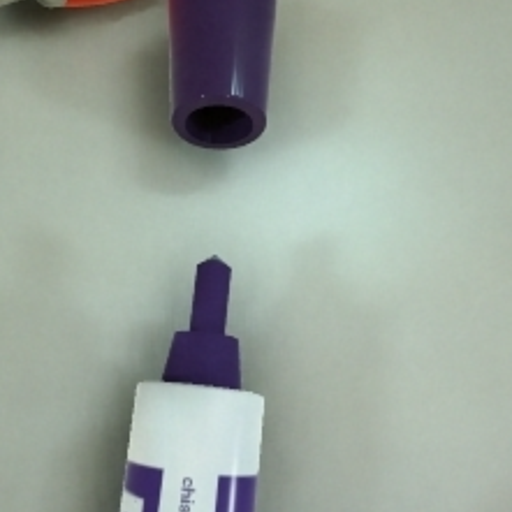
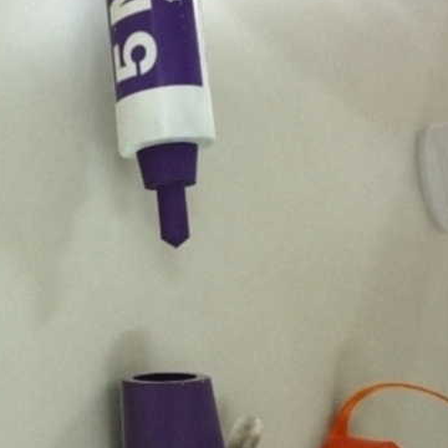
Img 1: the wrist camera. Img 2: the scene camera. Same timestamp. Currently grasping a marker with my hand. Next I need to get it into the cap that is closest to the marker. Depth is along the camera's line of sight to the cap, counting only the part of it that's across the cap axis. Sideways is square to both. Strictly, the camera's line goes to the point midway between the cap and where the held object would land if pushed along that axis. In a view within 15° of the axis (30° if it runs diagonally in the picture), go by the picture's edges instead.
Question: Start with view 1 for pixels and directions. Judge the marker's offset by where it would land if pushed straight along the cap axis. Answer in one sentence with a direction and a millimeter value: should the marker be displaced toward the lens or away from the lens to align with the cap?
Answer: It should be displaced 4.9 mm away from the lens.
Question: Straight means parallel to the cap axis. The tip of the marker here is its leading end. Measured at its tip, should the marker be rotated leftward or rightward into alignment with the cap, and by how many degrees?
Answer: Leftward, 4°
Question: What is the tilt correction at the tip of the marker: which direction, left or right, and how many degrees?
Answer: Left, 4°
